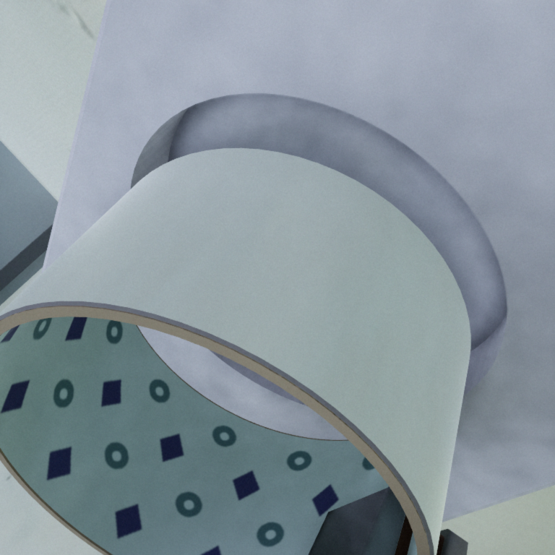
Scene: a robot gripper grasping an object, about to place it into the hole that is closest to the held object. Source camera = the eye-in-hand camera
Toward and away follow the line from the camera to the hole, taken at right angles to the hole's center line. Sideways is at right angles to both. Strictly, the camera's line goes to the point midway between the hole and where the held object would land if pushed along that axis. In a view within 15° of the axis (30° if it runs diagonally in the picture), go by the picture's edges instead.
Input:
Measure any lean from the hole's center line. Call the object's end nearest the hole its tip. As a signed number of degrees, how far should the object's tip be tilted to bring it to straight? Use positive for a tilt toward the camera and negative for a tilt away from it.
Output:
+6°
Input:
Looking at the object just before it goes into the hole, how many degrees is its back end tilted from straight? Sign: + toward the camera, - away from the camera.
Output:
+6°
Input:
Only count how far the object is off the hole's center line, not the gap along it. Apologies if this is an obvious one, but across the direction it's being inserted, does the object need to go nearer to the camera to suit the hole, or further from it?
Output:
nearer
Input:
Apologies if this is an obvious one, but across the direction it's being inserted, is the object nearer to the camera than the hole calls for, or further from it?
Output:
further
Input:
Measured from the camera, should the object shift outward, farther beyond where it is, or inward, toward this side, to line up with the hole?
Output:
Inward
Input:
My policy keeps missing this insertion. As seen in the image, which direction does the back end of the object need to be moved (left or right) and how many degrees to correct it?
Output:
Left, 4 degrees
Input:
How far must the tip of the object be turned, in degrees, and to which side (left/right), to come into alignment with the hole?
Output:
4 degrees, right
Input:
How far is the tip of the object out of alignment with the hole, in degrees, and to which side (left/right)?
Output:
4 degrees, left
